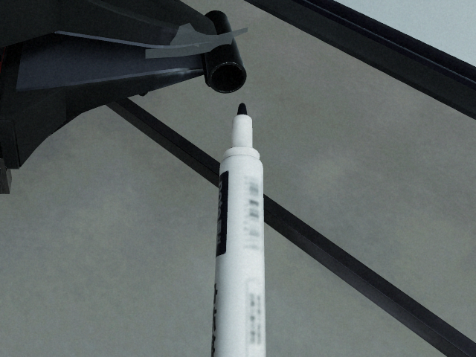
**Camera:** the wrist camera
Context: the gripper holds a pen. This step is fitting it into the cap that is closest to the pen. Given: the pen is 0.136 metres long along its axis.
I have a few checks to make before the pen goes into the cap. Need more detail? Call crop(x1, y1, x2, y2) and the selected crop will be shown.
crop(180, 50, 320, 190)
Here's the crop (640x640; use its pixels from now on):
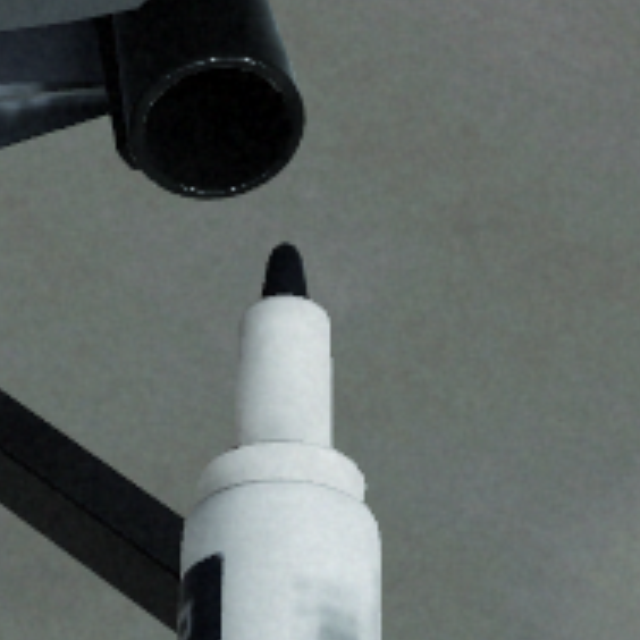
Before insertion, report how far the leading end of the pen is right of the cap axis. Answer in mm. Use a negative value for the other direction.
3.2
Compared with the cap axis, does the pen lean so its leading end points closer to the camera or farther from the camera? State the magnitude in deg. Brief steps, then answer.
If it were straight, the pen would be seen about 43° from end-on
It's seen about 52° from end-on
Its rear end leans 52 - 43 = 9° farther from the camera, so its leading end points closer to the camera
Final answer: 9 degrees closer
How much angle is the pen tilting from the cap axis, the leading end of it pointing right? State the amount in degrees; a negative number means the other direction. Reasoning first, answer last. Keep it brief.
Leading end at (285, 245)
30 mm back along its center line: (280, 567)
If it were straight, that would be at (355, 523)
The difference has a component of 83.4 px left
At about 13.54 px/mm, that's 83.4 / 13.54 = 6.2 mm
Its rear end leans asin(6.2 / 30) = 12° that way, so its leading end points right
Final answer: 12
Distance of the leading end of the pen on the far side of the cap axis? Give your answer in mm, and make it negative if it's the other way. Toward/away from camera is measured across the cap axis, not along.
9.7
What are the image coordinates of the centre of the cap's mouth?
(217, 132)
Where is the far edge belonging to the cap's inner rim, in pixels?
(231, 187)
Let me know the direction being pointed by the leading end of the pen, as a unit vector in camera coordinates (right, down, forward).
[0.02, -0.89, 0.46]
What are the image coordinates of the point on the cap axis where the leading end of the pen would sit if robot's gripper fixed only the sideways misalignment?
(225, 165)
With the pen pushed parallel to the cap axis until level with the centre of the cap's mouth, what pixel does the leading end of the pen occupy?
(277, 212)
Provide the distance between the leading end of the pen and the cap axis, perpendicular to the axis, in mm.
10.2
